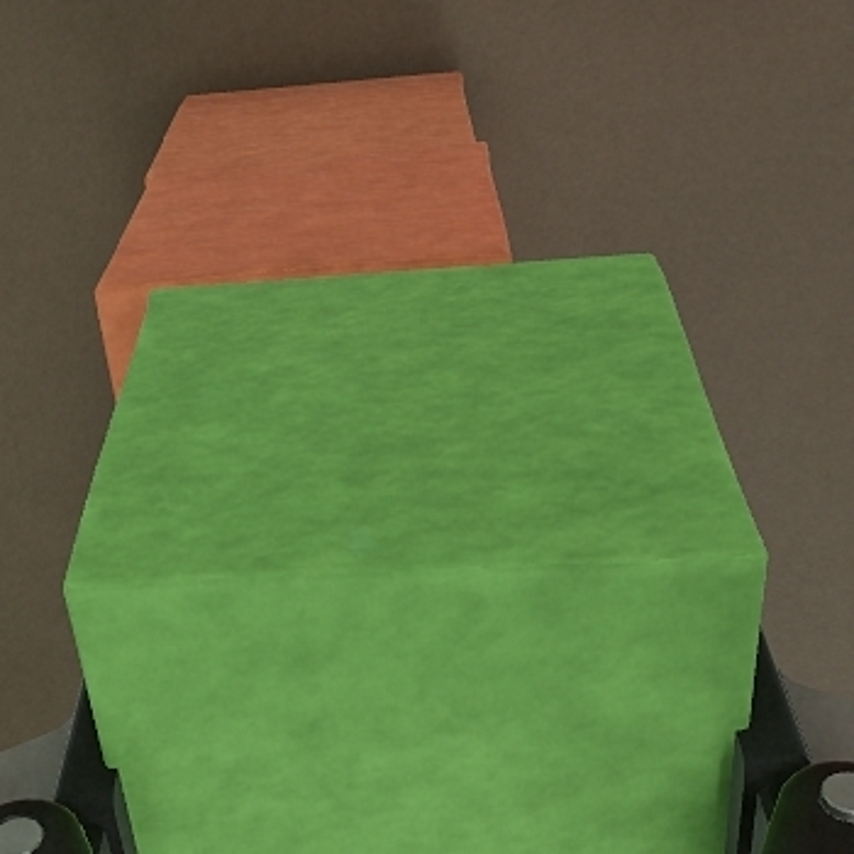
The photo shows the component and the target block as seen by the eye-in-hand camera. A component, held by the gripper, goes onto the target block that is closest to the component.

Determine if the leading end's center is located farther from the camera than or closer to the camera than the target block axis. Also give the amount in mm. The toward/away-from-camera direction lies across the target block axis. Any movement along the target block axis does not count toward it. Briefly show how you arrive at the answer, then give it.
Leading end at x=411, y=480, target block at x=321, y=456
Gap along the axis ≈ 29.1 mm
Pushed straight on, it lands at x=410, y=388
Its miss has a component of 72.0 px closer to the camera
Scale that way ≈ 5.85 px/mm
Offset = 72.0 / 5.85 = 12.3 mm
Final answer: Closer, 12.3 mm

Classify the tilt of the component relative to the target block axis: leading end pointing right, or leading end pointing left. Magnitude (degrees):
Left, 1 degree

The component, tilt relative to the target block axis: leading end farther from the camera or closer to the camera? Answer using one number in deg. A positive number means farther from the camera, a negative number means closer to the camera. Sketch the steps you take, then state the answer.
If it were straight, the component would be seen about 28° from end-on
It's seen about 33° from end-on
Its back end leans 33 - 28 = 5° farther from the camera, so its leading end points closer to the camera
Final answer: -5

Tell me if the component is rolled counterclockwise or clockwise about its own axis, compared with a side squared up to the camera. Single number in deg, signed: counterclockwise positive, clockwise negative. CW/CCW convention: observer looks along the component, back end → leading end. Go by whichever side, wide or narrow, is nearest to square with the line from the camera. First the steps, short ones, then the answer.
Across its leading end, its midline runs from x=184, y=493 to x=644, y=466
Square to the camera, that would run from x=183, y=491 to x=644, y=468
So it's rolled about 1° counterclockwise
Final answer: +1

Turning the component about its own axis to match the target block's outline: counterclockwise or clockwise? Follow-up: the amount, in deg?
Counterclockwise, 1 degree

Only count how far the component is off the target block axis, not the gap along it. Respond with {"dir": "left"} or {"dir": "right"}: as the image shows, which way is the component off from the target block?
{"dir": "right"}

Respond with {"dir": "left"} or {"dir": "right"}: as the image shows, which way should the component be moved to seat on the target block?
{"dir": "left"}

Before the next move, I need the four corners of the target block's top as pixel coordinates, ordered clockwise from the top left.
x=88, y=285, x=513, y=247, x=529, y=610, x=158, y=633

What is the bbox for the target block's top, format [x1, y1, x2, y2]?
[88, 247, 529, 633]

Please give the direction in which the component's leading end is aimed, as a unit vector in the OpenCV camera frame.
[0.03, -0.58, 0.82]

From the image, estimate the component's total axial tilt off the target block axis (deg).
5 degrees
